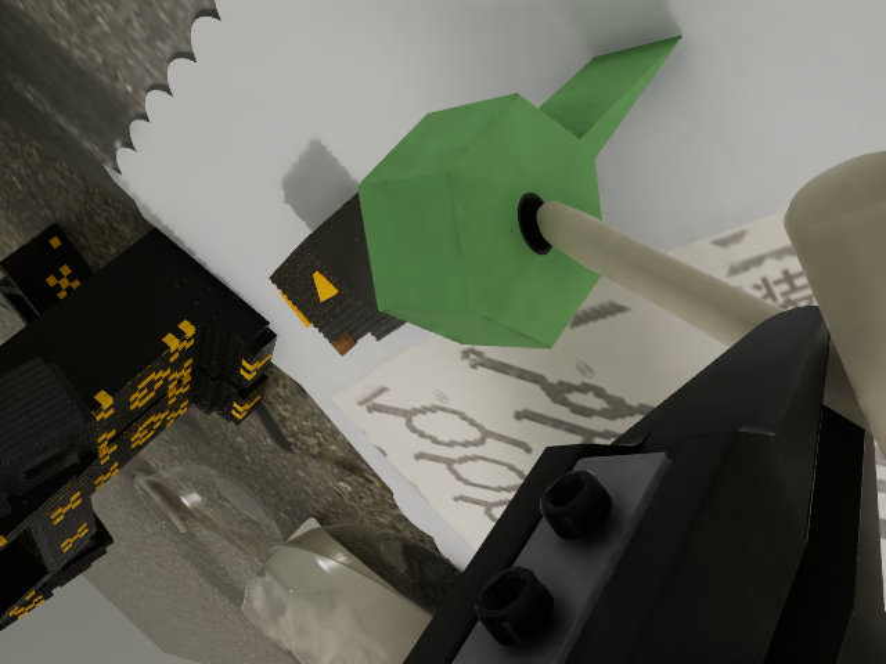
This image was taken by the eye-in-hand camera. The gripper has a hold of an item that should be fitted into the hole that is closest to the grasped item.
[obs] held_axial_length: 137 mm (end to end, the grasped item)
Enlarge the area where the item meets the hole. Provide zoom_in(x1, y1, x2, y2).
zoom_in(470, 70, 790, 390)
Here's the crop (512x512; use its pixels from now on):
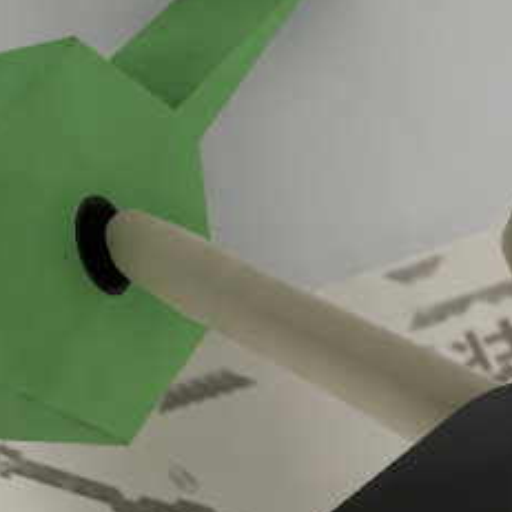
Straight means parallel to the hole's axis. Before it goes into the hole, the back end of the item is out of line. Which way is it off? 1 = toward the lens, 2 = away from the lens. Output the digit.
1
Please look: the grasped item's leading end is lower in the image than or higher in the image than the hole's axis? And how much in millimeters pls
higher, 0.5 mm
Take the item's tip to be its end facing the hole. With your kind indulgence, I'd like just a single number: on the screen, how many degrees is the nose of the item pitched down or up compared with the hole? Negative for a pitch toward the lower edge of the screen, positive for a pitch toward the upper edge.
+10°
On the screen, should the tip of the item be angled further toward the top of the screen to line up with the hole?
No
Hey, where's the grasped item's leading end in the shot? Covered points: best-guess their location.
(126, 240)
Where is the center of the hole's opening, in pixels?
(105, 246)
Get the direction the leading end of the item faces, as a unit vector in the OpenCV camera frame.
[-0.17, -0.27, 0.95]
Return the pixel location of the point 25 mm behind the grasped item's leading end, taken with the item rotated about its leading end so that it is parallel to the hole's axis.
(277, 227)
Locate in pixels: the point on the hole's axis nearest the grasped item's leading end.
(126, 244)
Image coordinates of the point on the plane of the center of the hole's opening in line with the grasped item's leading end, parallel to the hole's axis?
(105, 242)
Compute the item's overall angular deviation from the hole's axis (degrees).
36°
